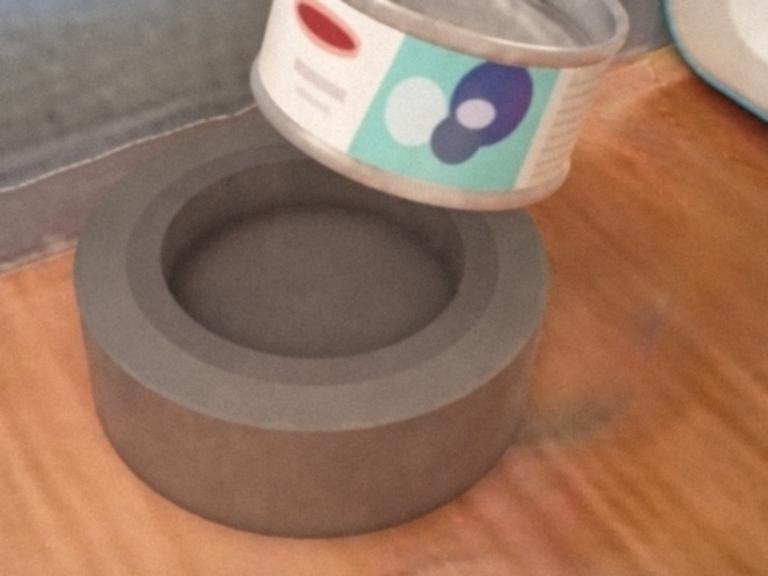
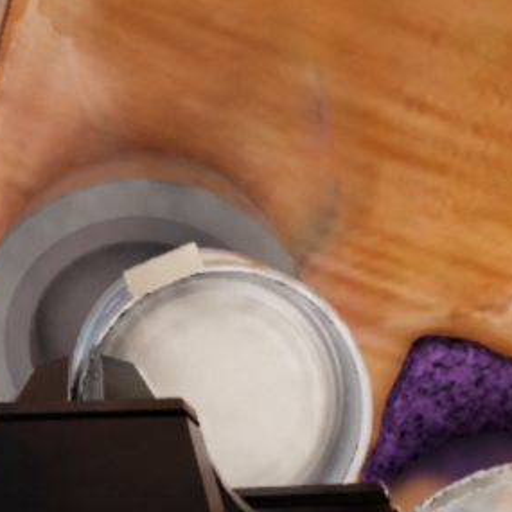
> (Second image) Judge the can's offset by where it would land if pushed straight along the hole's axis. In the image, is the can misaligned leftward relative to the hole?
No
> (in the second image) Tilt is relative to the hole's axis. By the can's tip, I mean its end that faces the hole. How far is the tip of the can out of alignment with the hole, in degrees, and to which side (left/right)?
6 degrees, left
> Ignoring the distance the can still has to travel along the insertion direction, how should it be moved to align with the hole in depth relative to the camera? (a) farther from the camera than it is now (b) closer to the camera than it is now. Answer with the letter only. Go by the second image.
a
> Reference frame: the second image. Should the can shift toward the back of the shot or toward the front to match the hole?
Toward the back
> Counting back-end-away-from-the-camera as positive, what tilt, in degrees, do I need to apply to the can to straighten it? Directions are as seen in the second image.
14 degrees
